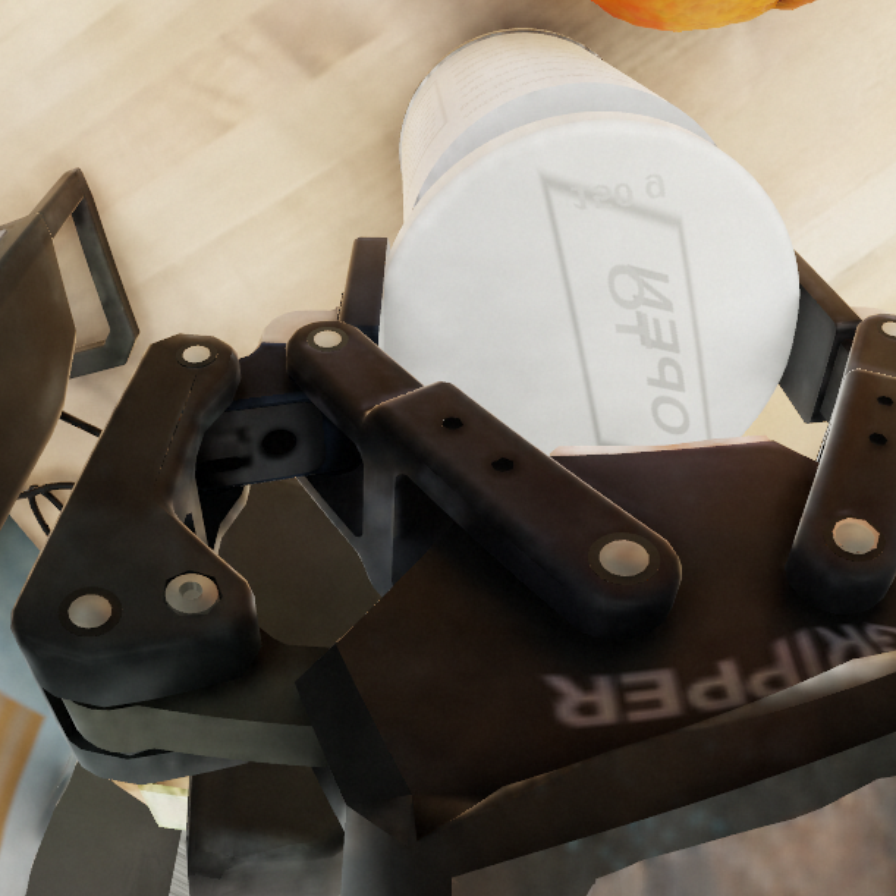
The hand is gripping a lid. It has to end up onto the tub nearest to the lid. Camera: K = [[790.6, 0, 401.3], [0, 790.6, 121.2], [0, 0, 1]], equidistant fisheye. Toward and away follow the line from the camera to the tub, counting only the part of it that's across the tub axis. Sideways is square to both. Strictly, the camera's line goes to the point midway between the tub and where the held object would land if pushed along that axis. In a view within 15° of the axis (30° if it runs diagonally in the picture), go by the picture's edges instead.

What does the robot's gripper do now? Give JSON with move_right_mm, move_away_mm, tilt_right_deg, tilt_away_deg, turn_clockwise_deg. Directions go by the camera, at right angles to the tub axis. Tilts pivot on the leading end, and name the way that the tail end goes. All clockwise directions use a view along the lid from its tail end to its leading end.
{"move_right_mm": 4.2, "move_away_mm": -3.0, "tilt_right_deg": 0, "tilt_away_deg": 3, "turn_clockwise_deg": 0}
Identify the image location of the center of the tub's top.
(581, 255)
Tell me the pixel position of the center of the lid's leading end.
(589, 320)
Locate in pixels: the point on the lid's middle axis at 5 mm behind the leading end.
(595, 331)
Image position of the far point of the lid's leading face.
(663, 466)
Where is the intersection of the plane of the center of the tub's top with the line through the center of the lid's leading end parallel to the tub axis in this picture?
(568, 276)
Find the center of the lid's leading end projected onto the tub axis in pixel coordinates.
(603, 297)
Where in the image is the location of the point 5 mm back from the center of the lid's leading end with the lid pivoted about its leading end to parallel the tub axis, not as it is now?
(595, 332)
